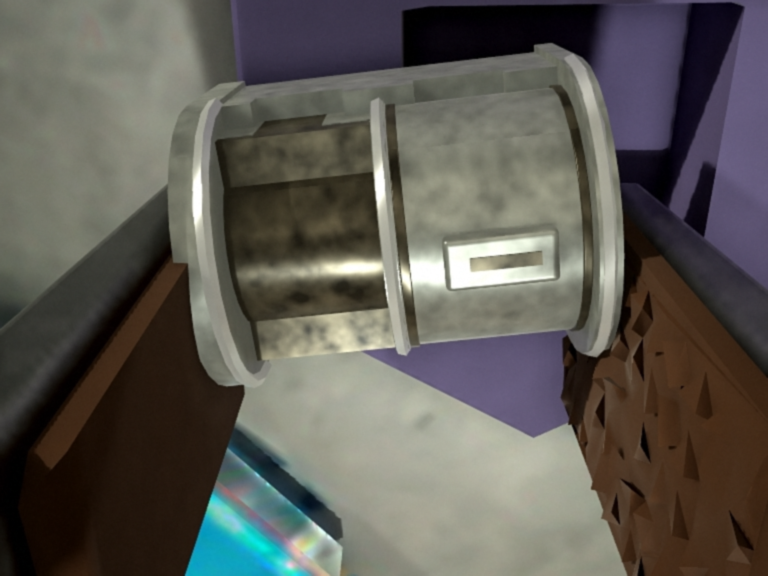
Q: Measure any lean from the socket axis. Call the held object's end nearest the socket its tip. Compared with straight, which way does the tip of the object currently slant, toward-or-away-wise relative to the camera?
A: Away from the camera

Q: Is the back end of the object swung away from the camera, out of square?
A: No

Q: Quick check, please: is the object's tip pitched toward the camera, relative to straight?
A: No

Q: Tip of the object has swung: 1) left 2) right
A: 1

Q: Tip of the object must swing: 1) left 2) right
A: 2

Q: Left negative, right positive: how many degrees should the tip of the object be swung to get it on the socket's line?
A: 2°

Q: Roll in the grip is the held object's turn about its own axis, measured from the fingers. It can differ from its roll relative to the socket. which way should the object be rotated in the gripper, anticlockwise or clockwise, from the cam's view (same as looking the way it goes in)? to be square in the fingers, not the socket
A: clockwise

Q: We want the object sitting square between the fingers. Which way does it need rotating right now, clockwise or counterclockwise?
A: It needs rotating clockwise, by 7°.

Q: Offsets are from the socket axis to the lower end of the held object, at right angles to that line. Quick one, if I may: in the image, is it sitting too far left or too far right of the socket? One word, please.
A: left

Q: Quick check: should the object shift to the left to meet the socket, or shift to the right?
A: It should shift to the right.

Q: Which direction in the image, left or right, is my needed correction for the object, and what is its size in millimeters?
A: Right, 19.7 mm

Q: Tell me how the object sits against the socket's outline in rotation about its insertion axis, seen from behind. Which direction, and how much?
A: Counterclockwise, 6 degrees

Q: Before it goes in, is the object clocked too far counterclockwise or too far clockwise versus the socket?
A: counterclockwise

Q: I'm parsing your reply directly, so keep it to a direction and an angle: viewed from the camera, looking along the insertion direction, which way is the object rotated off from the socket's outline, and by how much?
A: counterclockwise 6°
